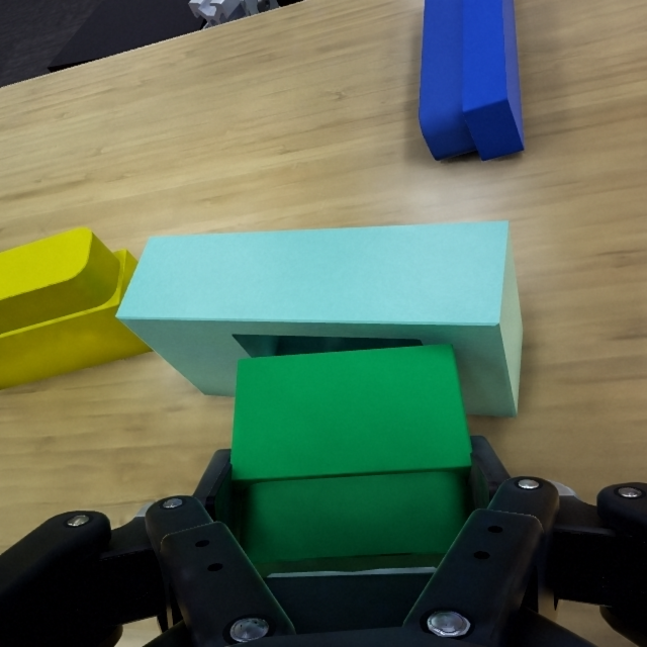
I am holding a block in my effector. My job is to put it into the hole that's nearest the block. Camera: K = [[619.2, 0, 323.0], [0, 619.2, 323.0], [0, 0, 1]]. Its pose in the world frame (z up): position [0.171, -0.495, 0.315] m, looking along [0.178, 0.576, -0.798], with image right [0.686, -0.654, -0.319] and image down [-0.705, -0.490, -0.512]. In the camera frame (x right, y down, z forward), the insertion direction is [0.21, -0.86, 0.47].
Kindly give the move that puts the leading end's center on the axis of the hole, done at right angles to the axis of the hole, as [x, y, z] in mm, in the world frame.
[-5.1, 7.7, -9.2]
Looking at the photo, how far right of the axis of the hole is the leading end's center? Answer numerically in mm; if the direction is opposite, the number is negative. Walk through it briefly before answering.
Leading end at [347, 379], hole at [335, 360]
Gap along the axis ≈ 10.9 mm
Pushed straight in, it lands at [353, 348]
Its miss has a component of 15.3 px right
Scale that way ≈ 3.04 px/mm
Offset = 15.3 / 3.04 = 5.0 mm
Final answer: +5.0
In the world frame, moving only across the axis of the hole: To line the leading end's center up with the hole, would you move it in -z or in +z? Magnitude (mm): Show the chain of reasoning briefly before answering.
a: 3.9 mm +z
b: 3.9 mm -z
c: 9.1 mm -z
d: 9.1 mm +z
Move right ≈ -5.0 mm, along [0.51, -0.77, -0.39]
Move away from the camera ≈ 12.0 mm, along [-0.21, 0.32, -0.92]
z: -5.0 × -0.39 + 12.0 × -0.92 = -9.1 mm
Final answer: c
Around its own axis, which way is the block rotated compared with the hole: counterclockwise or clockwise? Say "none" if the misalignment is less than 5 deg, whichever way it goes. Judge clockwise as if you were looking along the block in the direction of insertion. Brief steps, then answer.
Across its leading end, its midline runs from [246, 386] to [449, 372]
Matched to the hole, that would run from [253, 397] to [448, 359]
So it's rolled about 13° clockwise
Final answer: clockwise
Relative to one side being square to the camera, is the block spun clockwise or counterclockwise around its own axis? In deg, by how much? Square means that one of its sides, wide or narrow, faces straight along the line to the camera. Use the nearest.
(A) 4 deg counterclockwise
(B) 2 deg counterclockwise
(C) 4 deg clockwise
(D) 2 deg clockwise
B
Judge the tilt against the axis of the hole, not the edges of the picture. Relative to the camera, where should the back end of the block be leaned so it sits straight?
Away from the camera
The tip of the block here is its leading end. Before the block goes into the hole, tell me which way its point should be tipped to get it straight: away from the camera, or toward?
Toward
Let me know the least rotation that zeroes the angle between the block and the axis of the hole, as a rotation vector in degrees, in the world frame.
[2, -3, -16]
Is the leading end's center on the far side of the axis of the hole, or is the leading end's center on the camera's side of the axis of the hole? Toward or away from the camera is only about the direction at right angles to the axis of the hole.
camera's side
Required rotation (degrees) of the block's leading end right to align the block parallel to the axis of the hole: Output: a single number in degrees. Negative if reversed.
+13
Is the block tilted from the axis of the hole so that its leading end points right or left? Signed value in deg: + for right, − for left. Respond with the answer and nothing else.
-13
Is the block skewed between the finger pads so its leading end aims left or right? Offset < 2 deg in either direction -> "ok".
ok
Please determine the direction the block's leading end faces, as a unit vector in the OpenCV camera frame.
[-0.02, -0.79, 0.61]
